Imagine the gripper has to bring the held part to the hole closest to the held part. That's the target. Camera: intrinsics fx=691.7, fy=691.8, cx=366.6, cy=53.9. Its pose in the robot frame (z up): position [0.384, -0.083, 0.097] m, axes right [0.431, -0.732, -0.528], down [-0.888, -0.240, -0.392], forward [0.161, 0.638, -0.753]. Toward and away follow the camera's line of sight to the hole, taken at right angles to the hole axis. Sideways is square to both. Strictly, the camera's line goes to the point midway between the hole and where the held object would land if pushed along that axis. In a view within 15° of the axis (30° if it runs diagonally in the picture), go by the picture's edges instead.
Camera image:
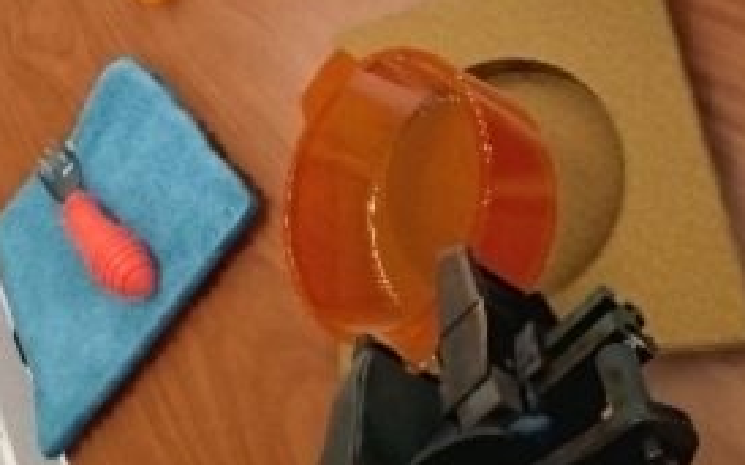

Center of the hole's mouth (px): [494, 174]
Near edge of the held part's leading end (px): [546, 272]
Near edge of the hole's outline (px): [609, 239]
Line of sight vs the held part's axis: 42 degrees
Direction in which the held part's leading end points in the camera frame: [0.73, 0.29, 0.62]
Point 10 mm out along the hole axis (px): [482, 166]
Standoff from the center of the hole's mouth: 13.1 mm
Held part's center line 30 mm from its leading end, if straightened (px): [410, 184]
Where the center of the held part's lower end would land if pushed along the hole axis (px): [471, 215]

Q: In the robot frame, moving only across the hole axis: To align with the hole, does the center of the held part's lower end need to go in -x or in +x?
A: +x

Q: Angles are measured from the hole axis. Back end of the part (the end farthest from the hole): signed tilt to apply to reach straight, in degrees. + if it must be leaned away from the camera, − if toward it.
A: -11°

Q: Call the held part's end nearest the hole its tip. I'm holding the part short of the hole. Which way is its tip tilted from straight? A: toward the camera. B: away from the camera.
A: A

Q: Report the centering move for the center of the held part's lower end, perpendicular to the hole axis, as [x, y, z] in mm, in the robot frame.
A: [16.1, -1.8, 0.0]

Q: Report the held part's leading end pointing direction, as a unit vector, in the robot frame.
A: [0.16, -0.21, -0.96]

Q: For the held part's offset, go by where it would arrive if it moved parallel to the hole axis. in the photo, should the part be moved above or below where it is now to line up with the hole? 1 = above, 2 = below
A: 1

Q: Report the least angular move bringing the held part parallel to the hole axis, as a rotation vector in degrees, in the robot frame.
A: [12, 9, 0]

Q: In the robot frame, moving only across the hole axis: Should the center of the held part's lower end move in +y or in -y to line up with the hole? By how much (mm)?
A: -y, 1.8 mm
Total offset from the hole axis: 16.2 mm
